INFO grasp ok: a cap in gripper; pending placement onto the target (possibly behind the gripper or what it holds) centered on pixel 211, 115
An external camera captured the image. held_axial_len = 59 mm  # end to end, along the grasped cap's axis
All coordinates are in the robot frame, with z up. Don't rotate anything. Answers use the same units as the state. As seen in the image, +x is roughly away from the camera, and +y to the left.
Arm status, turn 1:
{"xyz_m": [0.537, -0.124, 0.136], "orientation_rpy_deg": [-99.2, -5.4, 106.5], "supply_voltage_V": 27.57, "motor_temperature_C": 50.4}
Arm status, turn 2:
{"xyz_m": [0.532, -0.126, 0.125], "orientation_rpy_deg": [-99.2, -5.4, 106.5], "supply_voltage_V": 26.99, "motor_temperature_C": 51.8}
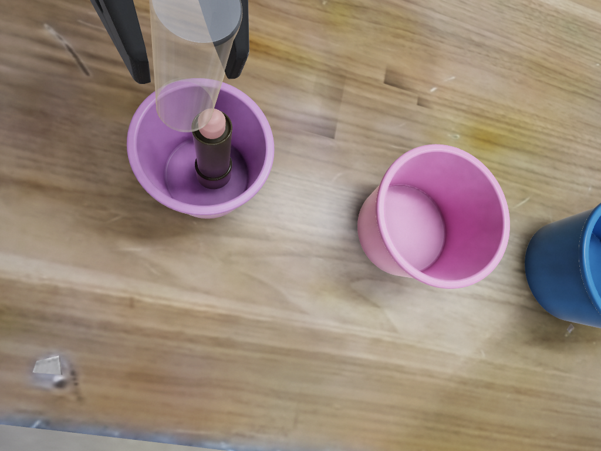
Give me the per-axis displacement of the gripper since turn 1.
[-0.005, -0.002, -0.011]
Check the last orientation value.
[-99.2, -5.4, 106.5]
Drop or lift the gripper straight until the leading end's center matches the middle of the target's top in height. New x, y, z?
[0.532, -0.126, 0.123]
